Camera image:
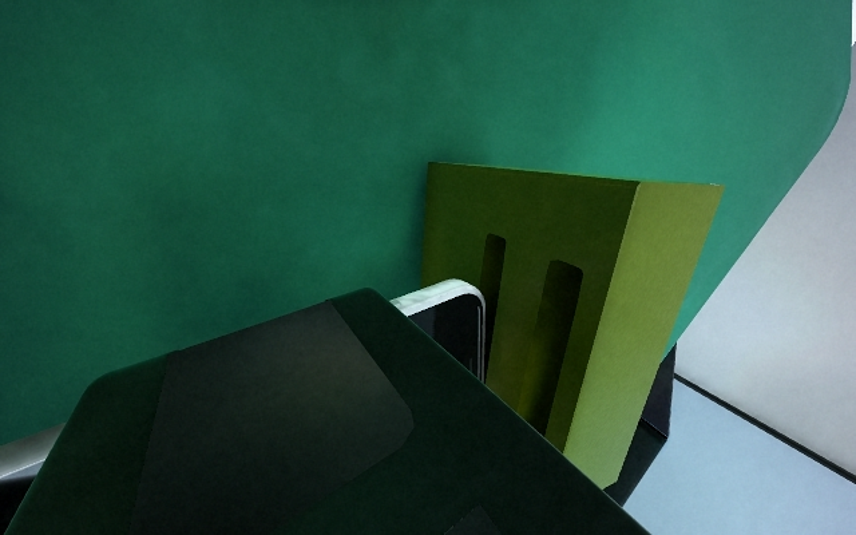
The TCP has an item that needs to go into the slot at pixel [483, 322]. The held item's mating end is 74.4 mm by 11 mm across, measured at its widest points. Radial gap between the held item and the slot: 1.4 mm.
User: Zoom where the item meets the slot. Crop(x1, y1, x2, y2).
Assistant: crop(260, 115, 680, 535)
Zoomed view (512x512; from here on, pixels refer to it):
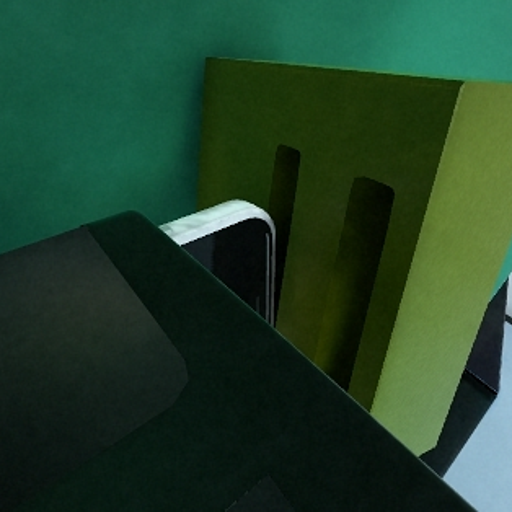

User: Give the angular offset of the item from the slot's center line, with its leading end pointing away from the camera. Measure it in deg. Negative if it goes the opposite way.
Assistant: 2

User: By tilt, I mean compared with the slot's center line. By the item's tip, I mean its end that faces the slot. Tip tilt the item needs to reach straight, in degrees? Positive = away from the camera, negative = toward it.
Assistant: -2°

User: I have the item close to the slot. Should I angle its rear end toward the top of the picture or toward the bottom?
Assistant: Top

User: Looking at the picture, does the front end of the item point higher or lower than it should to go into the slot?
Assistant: higher

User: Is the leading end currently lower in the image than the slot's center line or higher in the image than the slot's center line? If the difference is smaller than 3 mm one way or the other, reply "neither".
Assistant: lower
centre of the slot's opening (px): [273, 253]
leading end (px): [266, 291]
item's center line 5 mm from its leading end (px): [254, 297]
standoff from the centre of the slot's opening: 5.7 mm
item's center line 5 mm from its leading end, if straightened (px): [253, 294]
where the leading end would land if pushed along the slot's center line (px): [279, 287]
